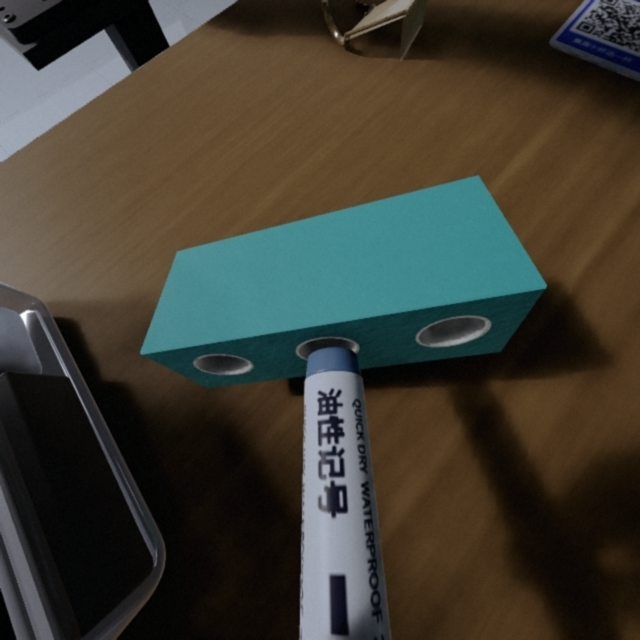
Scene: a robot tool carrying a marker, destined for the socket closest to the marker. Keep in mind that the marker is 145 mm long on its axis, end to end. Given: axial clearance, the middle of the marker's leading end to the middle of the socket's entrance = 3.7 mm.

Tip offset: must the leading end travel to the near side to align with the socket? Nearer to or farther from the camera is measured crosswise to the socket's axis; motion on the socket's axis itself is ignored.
no
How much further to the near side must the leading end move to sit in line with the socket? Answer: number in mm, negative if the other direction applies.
-3.7
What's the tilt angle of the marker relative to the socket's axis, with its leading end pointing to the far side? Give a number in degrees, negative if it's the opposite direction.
+1
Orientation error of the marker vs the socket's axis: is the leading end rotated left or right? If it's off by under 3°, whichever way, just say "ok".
ok
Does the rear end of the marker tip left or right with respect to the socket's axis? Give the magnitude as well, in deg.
0°
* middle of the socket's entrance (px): (327, 350)
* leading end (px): (332, 356)
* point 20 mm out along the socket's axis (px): (330, 412)
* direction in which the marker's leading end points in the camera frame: [-0.02, -0.84, 0.54]
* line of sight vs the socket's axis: 64°
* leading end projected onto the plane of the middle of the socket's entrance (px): (331, 345)
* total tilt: 1°
